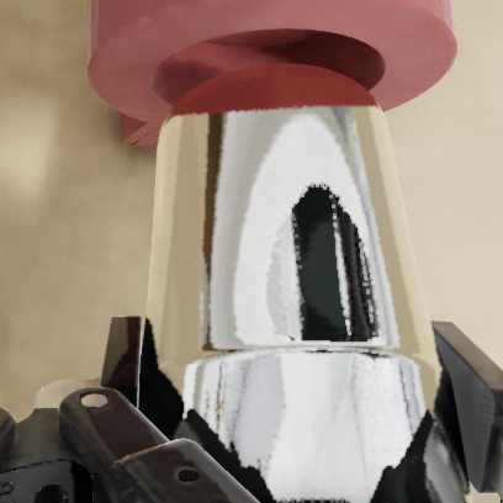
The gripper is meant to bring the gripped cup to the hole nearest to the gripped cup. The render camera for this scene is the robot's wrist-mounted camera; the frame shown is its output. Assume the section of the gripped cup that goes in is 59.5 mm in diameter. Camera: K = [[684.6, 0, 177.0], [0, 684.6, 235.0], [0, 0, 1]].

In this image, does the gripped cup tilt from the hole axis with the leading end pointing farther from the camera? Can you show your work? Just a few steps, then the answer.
If it were straight, the gripped cup would be seen about 72° from end-on
It's seen about 57° from end-on
Its back end leans 72 - 57 = 15° closer to the camera, so its leading end points farther from the camera
Answer: yes

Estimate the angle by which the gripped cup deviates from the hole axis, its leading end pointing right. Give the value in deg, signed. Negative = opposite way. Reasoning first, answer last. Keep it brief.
Leading end at (268, 124)
50 mm back along its center line: (281, 307)
If it were straight, that would be at (275, 317)
The difference has a component of 5.8 px right
At about 4.2 px/mm, that's 5.8 / 4.2 = 1.4 mm
Its back end leans asin(1.4 / 50) = 2° that way, so its leading end points left
Answer: -2
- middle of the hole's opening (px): (266, 81)
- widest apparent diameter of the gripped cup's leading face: 209 px
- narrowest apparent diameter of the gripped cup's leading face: 115 px
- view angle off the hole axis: 68°
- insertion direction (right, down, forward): [-0.01, -0.99, 0.16]
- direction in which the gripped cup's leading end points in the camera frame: [0.00, -0.91, 0.41]
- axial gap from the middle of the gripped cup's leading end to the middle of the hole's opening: 11.8 mm
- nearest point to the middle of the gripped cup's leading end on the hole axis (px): (267, 124)
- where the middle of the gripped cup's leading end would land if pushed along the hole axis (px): (267, 82)
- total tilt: 15°
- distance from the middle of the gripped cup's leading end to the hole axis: 0.5 mm
